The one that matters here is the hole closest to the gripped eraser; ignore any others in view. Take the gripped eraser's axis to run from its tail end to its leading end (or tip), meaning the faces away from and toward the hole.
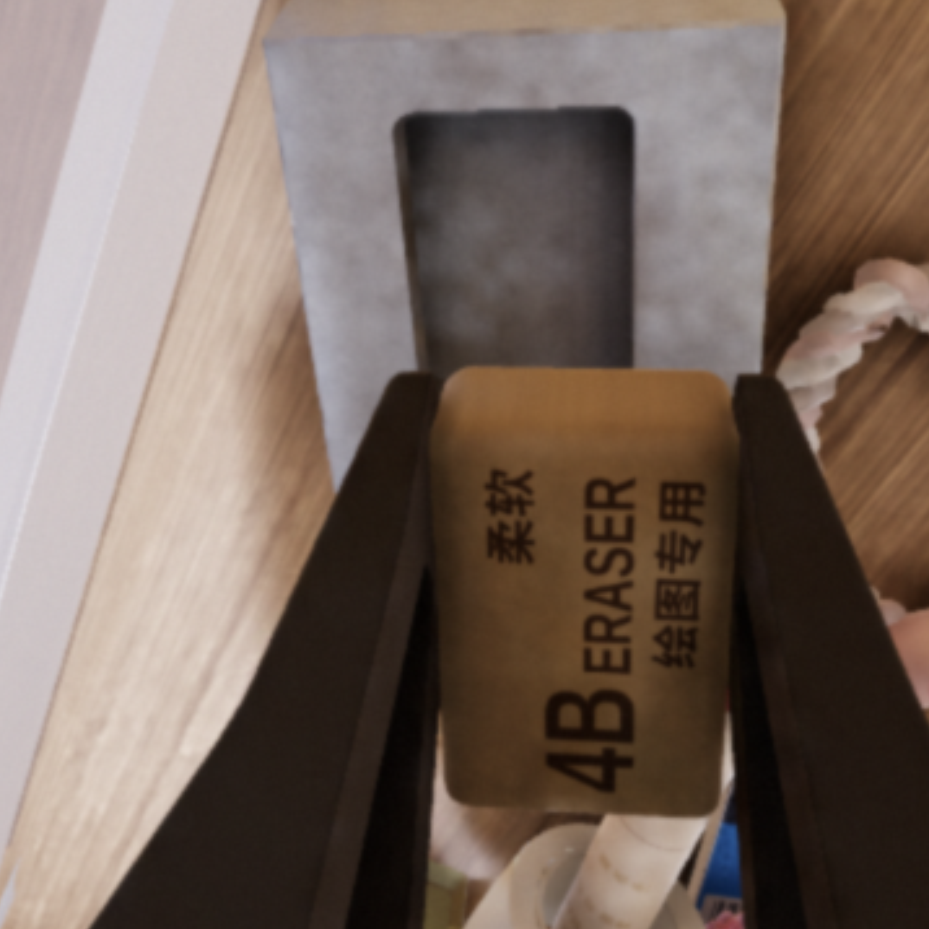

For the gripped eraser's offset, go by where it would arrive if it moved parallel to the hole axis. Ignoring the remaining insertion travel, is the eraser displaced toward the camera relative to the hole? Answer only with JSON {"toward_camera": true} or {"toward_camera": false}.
{"toward_camera": false}

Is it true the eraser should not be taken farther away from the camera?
Yes

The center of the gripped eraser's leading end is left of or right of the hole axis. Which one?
right

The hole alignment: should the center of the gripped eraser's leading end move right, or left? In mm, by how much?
left, 8 mm

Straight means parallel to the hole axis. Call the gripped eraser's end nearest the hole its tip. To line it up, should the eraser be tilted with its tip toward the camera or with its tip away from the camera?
Tilt it 10° with its tip toward the camera.

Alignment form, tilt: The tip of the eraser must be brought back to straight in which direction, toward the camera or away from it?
The tip must be brought back 10° toward the camera.

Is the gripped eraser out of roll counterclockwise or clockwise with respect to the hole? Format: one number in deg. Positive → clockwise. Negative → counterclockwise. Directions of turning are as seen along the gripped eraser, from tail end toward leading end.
1

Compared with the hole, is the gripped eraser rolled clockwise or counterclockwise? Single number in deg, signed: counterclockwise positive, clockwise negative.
-1

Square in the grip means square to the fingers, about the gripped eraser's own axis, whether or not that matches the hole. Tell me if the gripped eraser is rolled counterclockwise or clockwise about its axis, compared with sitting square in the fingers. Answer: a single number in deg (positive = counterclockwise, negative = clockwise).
-1

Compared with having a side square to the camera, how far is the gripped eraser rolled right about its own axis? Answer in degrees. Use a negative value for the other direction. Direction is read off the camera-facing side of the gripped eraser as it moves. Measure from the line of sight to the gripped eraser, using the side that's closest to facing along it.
-1

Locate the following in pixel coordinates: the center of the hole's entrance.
(519,274)

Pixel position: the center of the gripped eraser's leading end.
(583,553)

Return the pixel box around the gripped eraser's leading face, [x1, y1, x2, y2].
[445, 361, 729, 727]

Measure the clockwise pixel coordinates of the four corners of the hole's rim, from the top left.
(390,113), (635,105), (633,416), (422,417)

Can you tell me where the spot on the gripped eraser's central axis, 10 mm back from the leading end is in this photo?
(582,614)

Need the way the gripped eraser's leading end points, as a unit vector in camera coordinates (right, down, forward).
[0.12, -0.38, 0.92]

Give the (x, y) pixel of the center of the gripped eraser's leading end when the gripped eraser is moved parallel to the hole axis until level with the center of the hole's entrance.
(586,346)
